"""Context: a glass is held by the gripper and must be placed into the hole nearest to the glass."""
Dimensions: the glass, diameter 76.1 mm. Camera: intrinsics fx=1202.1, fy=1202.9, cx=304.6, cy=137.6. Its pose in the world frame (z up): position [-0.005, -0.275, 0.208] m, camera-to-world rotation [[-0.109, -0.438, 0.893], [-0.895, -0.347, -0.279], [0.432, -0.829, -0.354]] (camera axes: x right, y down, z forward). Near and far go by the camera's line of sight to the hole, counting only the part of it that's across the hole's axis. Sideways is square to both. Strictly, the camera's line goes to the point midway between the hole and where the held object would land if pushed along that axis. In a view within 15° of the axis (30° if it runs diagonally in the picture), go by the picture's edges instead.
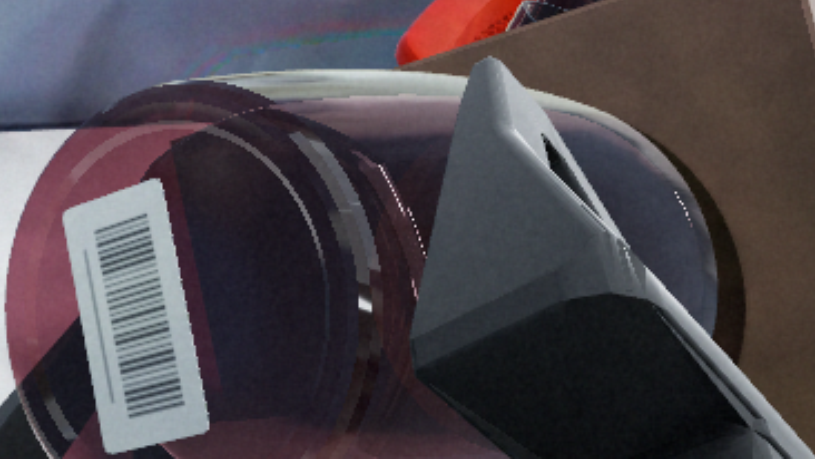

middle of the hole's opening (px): (557, 292)
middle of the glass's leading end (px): (525, 281)
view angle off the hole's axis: 25.6°
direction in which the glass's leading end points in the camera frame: [0.50, 0.08, 0.86]
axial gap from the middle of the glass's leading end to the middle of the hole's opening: 12.8 mm
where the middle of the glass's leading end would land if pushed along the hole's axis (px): (551, 273)
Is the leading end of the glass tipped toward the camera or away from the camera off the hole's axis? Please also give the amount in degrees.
away, 7.9°
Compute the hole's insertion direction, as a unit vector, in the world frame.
[0.68, -0.73, 0.00]
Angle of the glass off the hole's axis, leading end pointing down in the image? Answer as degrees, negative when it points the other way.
4.5
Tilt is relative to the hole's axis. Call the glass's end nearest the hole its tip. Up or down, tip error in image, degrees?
Down 4.5°
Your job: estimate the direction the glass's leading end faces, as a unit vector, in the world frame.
[0.68, -0.71, -0.16]
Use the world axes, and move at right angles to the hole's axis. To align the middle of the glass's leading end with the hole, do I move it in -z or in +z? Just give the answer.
-z
